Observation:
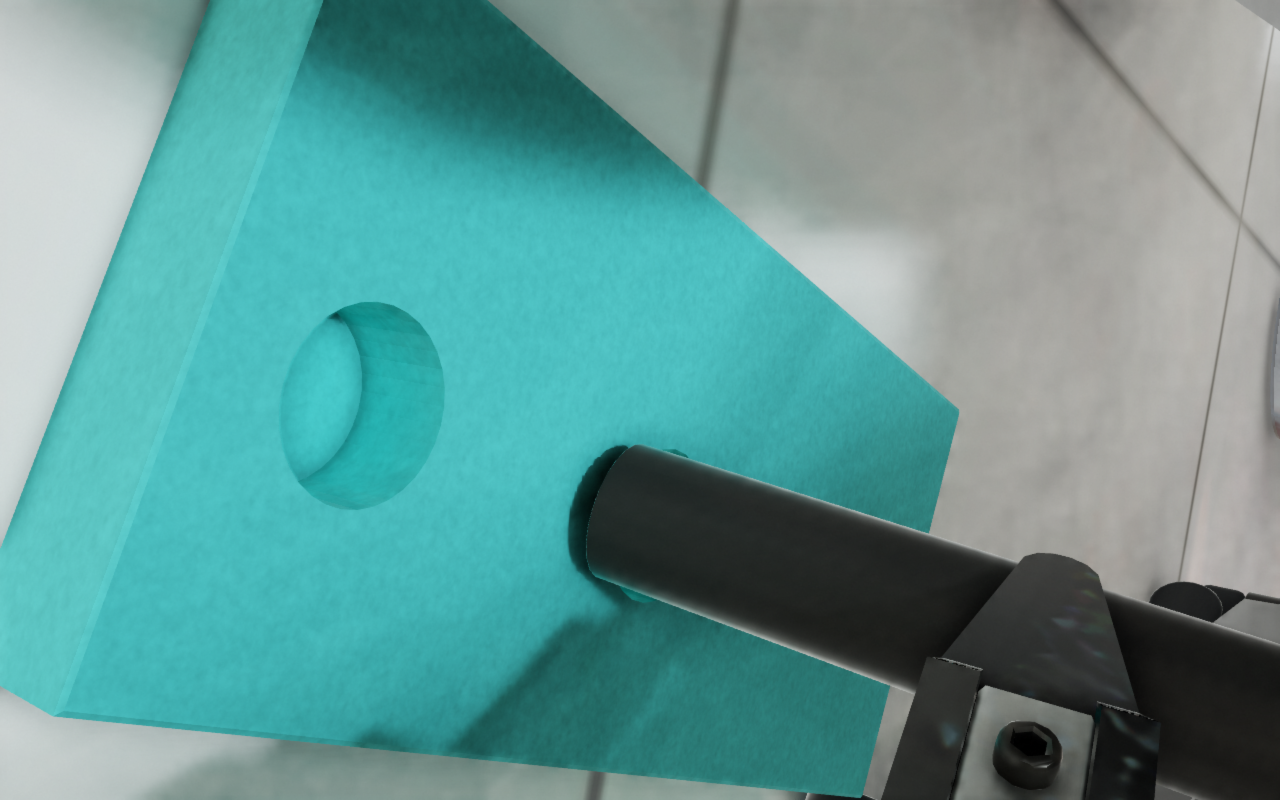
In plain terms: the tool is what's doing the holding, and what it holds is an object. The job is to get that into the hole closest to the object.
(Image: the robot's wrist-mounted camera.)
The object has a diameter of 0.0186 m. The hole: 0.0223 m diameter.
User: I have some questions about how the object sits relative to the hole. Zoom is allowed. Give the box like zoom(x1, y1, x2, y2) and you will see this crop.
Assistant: zoom(400, 130, 1070, 800)
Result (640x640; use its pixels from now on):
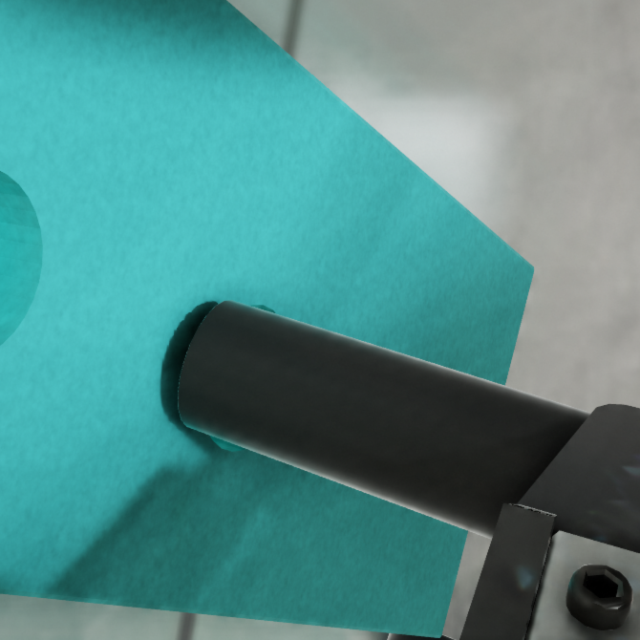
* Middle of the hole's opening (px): (247, 378)
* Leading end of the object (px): (210, 363)
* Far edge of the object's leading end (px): (235, 368)
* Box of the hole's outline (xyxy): [200, 304, 290, 451]
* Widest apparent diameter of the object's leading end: 134 px
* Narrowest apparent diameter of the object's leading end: 52 px
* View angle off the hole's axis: 55 deg
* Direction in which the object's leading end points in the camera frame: [-0.88, -0.26, 0.40]
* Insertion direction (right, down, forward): [-0.79, -0.13, 0.60]
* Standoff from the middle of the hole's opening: 2.7 mm
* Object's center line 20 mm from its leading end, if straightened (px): (331, 392)
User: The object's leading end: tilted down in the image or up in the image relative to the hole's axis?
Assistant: Up
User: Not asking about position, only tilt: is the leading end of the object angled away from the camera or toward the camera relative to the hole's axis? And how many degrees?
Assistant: 14 deg toward
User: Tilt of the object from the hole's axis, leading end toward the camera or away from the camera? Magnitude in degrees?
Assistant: 14 deg toward
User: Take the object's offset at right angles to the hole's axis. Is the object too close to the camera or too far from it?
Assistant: Too close
